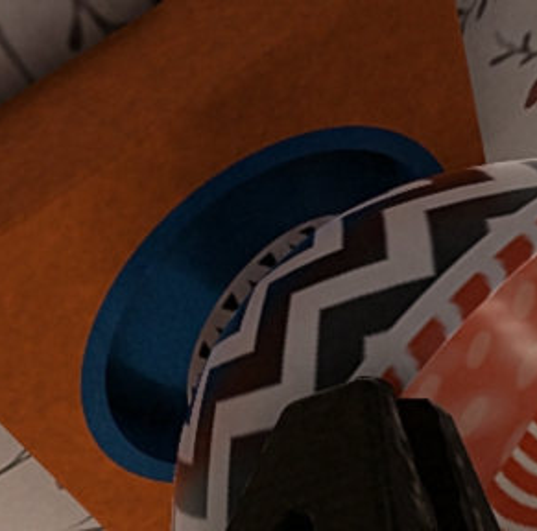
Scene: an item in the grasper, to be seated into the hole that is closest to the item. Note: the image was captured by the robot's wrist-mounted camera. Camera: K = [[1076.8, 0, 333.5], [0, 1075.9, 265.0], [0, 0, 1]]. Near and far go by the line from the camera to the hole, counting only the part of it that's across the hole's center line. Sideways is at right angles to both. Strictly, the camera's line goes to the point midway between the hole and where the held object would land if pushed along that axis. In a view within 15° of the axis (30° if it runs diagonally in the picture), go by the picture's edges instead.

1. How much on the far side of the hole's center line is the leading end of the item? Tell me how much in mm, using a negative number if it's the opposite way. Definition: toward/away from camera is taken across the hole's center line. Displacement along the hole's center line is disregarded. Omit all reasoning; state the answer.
-5
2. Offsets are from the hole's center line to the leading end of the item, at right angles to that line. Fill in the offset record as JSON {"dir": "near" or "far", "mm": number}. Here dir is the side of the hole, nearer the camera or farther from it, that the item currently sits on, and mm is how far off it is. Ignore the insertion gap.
{"dir": "near", "mm": 5}
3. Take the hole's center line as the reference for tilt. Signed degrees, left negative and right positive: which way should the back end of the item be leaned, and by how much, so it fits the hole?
-9°
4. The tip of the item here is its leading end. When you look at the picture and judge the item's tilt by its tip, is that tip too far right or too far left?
The tip is too far left.
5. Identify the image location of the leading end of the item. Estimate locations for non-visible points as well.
[291, 330]
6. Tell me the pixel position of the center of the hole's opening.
[285, 318]
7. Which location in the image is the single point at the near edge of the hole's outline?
[194, 216]
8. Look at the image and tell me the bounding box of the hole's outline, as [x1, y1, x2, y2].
[106, 150, 439, 465]
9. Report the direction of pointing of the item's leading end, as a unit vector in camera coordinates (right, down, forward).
[-0.69, -0.49, 0.53]
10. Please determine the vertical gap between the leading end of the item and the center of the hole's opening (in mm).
7
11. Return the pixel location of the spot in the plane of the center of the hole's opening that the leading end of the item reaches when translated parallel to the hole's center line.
[272, 308]
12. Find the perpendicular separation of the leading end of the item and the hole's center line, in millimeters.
5
